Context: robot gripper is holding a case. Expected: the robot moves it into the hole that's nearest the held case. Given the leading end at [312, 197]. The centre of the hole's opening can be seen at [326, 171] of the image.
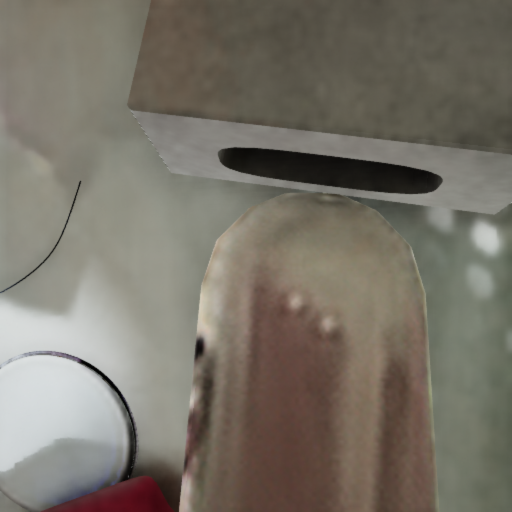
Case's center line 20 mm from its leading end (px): [310, 316]
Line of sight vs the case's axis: 63°
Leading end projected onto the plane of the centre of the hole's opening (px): [317, 168]
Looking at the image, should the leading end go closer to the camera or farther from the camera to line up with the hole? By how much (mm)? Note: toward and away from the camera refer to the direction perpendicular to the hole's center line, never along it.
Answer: 0.8 mm farther
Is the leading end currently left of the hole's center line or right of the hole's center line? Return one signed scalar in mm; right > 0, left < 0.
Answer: -1.7
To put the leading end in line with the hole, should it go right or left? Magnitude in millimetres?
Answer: 1.7 mm right
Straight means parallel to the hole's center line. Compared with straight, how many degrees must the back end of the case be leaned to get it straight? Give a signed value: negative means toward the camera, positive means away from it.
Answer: +9°
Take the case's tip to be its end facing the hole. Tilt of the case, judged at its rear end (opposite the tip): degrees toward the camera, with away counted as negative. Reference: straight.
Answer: 9°
